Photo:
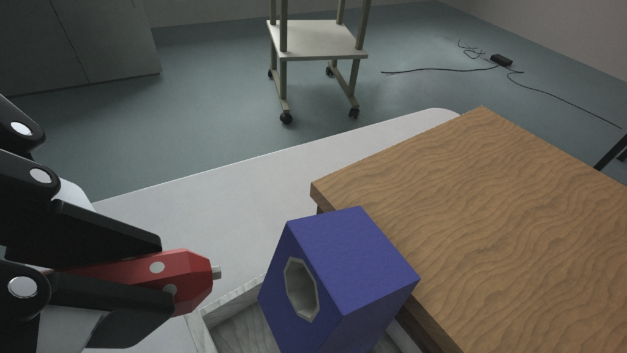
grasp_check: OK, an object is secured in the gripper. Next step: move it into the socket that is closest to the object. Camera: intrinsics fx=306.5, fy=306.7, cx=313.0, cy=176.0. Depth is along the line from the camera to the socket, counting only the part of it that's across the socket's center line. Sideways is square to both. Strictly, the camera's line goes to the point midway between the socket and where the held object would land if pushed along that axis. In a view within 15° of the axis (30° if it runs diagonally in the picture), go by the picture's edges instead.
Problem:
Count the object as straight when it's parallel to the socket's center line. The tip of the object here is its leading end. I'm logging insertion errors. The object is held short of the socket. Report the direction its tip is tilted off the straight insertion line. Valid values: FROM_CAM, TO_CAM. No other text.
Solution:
TO_CAM
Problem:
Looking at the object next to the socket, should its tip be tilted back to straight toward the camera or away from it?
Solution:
Its tip should be tilted back away from the camera.
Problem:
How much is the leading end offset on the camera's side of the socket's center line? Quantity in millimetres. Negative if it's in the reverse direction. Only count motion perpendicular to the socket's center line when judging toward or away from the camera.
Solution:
-3.2
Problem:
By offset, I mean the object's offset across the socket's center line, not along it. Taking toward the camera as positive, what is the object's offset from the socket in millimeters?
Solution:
-3.2 mm
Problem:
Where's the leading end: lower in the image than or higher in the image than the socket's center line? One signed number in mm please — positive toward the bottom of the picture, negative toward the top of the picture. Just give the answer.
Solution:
-16.0
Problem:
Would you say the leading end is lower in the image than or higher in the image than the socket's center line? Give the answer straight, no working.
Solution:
higher
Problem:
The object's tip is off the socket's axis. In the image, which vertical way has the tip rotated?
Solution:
Down
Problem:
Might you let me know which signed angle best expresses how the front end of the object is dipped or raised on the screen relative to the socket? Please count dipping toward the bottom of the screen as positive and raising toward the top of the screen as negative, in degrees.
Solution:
+4°
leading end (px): [219, 272]
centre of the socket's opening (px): [300, 288]
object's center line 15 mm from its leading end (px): [178, 280]
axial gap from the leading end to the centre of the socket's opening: 30.4 mm
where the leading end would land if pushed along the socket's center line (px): [286, 253]
